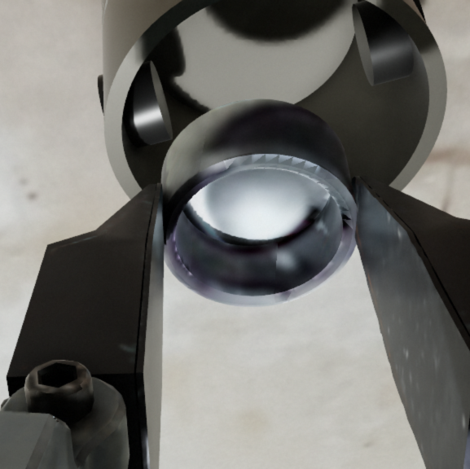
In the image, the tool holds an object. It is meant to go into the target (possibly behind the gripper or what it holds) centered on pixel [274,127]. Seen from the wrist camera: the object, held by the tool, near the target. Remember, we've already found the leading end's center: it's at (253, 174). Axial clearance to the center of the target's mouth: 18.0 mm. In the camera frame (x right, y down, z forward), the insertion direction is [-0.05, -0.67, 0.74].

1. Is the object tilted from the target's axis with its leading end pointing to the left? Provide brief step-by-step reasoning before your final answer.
Leading end at (253, 174)
10 mm back along its center line: (258, 214)
If it were straight, that would be at (262, 215)
The difference has a component of 3.6 px to the left
At about 6.59 px/mm, that's 3.6 / 6.59 = 0.5 mm
Its back end leans asin(0.5 / 10) = 3° that way, so its leading end points to the right
Final answer: No
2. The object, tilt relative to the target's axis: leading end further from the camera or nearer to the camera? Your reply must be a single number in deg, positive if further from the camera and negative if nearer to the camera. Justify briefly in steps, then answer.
If it were straight, the object would be seen about 40° from end-on
It's seen about 37° from end-on
Its back end leans 40 - 37 = 3° nearer to the camera, so its leading end points further from the camera
Final answer: 3
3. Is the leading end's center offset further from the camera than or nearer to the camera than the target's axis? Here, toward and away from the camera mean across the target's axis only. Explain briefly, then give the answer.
Leading end at (253, 174), target at (274, 127)
Gap along the axis ≈ 18.0 mm
Pushed straight in, it lands at (239, 111)
Its miss has a component of 24.4 px nearer to the camera
Scale that way ≈ 4.55 px/mm
Offset = 24.4 / 4.55 = 5.4 mm
Final answer: Nearer
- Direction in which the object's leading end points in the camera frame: [0.01, -0.65, 0.76]
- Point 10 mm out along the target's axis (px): (283, 161)
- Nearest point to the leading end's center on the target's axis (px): (291, 191)
